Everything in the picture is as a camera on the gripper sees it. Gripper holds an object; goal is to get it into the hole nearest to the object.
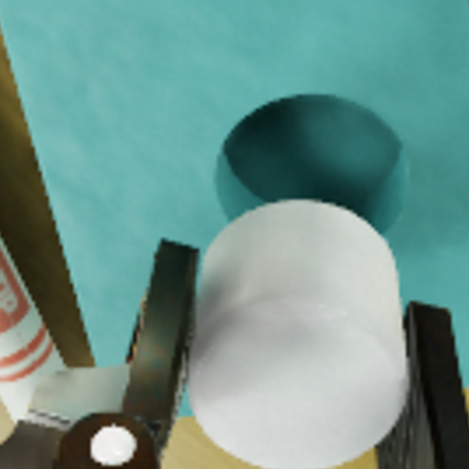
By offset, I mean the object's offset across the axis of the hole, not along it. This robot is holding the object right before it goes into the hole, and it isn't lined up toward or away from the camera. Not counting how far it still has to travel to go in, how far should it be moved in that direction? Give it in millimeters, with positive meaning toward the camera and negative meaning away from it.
+10 mm
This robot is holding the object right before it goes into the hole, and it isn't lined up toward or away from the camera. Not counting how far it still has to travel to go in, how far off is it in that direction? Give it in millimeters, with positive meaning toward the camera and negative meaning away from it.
-10 mm
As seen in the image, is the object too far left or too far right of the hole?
Too far left
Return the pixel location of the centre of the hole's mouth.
(312, 180)
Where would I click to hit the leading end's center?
(298, 283)
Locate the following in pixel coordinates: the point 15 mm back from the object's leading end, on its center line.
(298, 343)
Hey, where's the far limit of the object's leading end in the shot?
(297, 359)
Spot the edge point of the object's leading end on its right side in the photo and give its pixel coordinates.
(396, 283)
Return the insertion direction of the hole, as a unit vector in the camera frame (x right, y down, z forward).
[-0.01, -0.39, 0.92]
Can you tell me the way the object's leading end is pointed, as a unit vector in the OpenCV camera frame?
[-0.02, -0.39, 0.92]
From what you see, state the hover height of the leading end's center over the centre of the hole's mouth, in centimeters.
1.7
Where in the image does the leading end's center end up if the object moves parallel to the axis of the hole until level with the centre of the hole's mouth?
(300, 224)
